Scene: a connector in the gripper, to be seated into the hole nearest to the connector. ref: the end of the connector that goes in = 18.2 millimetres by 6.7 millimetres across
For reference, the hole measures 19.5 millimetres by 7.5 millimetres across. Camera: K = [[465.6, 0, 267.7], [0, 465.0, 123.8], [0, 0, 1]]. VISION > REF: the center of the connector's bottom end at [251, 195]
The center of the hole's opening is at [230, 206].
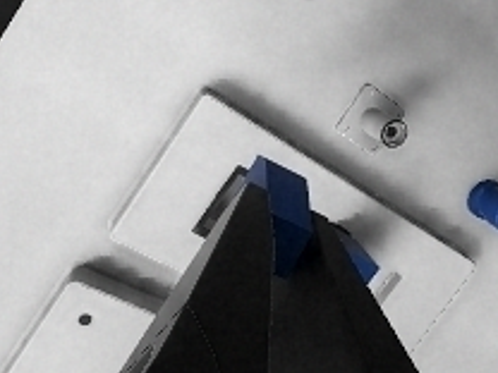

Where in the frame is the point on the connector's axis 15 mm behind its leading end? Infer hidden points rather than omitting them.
[265, 221]

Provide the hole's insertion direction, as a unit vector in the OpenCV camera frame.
[-0.23, -0.26, 0.94]

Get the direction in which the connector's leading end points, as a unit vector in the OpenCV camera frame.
[-0.21, -0.19, 0.96]

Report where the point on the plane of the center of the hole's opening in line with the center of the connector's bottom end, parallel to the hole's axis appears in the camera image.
[230, 152]

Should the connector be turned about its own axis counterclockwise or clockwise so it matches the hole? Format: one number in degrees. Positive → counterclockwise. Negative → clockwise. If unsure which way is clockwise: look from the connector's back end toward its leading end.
-5

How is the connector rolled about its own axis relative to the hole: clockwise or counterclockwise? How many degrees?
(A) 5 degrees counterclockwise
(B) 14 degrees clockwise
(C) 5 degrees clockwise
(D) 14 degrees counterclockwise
A

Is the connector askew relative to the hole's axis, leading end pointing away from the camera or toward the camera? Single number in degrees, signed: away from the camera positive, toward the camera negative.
+4

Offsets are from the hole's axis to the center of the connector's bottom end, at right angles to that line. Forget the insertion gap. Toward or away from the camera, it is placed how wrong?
Too much toward the camera

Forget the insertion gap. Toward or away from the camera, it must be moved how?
Away from the camera
